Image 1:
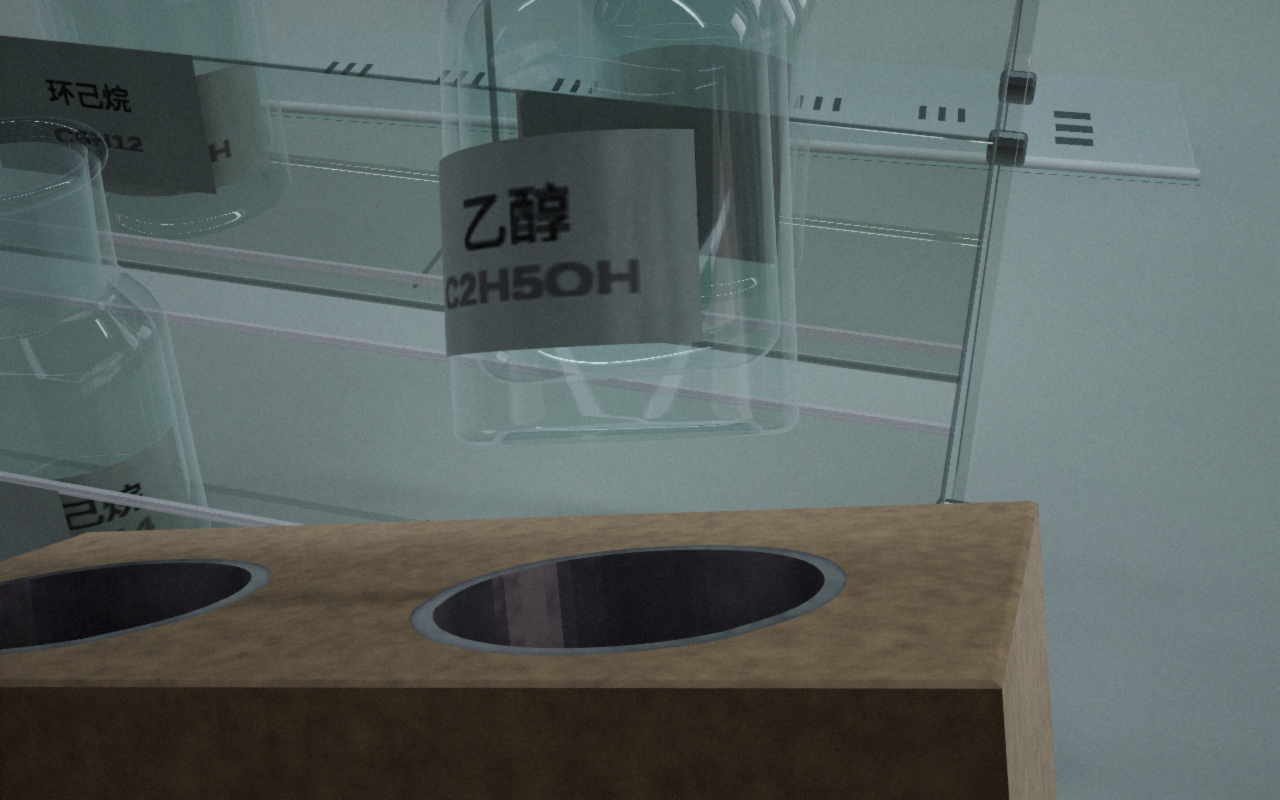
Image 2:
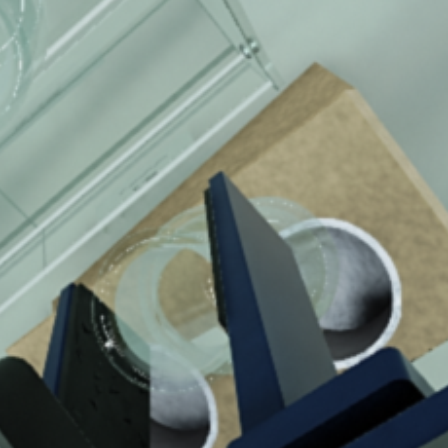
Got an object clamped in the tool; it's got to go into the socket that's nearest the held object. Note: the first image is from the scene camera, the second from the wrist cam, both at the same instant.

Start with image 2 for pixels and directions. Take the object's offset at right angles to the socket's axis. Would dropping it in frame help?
Yes

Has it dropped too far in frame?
No

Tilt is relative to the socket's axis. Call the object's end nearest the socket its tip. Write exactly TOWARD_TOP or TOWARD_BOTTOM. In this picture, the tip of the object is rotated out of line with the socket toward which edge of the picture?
TOWARD_BOTTOM

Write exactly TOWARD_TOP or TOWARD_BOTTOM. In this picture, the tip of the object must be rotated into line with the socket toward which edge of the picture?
TOWARD_TOP

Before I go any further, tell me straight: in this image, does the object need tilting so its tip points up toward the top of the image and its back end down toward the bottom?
Yes

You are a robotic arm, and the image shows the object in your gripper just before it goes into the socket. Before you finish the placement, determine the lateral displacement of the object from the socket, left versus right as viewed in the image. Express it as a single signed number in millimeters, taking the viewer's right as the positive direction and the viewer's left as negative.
-15 mm

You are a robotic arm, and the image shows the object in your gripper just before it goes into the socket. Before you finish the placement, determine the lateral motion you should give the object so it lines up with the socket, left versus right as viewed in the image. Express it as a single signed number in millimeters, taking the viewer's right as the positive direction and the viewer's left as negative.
+15 mm

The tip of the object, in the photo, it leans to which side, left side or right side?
right
